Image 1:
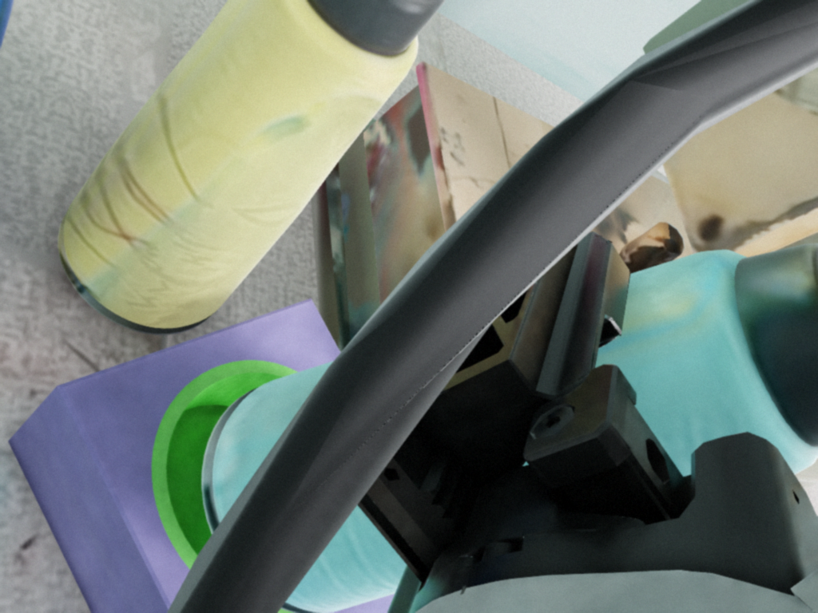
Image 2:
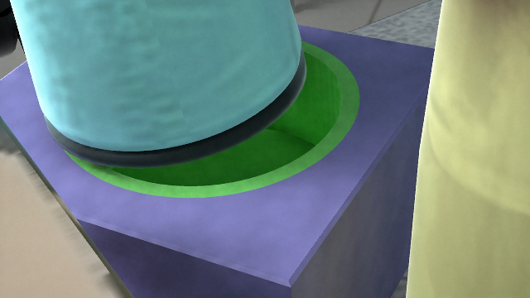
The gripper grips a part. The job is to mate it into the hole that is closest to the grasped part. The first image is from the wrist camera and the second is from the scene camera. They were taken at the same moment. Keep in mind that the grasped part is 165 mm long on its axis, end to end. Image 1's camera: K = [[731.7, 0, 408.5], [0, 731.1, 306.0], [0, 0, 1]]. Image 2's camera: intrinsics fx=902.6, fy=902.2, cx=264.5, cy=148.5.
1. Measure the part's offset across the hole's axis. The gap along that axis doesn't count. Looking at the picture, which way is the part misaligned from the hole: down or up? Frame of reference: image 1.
Down
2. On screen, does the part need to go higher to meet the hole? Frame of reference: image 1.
Yes
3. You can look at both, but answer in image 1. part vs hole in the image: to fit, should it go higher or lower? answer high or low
high
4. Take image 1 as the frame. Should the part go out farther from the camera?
No
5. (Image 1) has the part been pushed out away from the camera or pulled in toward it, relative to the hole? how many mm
pushed out away from the camera, 3.5 mm
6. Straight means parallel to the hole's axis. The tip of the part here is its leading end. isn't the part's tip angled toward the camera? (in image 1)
yes
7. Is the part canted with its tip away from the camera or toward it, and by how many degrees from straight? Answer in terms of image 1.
Tip toward the camera, 2°
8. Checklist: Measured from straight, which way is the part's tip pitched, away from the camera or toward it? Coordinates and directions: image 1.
The tip is pitched 2° toward the camera.
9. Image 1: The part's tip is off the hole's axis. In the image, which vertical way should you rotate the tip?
Down
